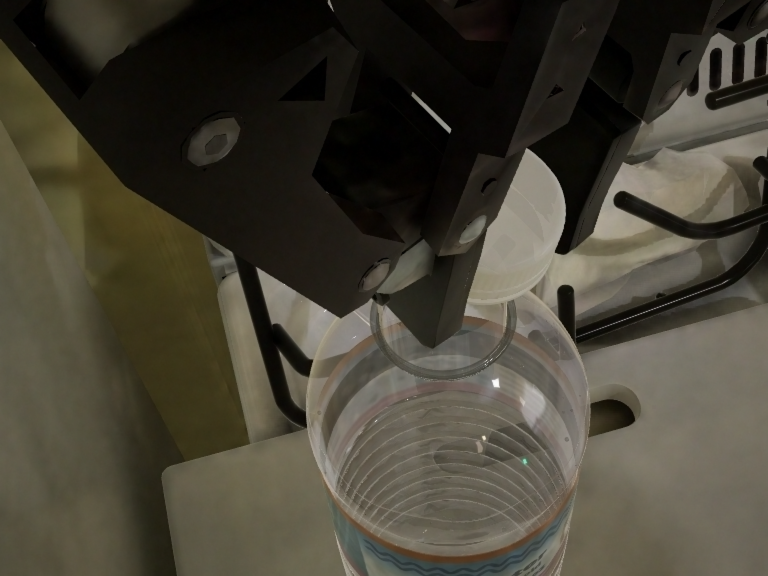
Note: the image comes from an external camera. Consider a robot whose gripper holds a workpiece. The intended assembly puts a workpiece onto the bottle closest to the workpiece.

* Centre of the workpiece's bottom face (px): (476, 234)
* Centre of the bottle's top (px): (443, 313)
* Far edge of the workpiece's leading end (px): (476, 168)
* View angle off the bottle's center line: 33 degrees
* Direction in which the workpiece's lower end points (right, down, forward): [-0.08, 0.44, 0.90]
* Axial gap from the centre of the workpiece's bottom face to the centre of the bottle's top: 17 mm
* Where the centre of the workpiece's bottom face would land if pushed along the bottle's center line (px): (476, 286)

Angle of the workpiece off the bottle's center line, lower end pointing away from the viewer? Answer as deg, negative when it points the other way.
8

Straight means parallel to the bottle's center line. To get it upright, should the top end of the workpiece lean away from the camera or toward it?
away

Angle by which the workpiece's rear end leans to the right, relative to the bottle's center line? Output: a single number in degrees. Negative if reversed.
9

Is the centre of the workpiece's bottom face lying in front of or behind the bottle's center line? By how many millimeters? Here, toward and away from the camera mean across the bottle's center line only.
Behind, 6 mm
